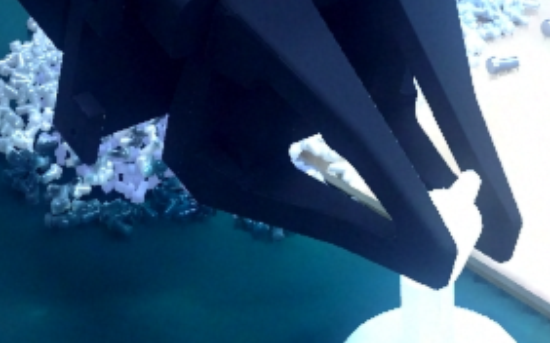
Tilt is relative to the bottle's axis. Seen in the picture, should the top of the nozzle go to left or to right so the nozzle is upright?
left
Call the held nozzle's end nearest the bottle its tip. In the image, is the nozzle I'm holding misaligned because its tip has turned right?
No
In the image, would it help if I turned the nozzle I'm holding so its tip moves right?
Yes
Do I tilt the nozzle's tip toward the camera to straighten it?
Yes.
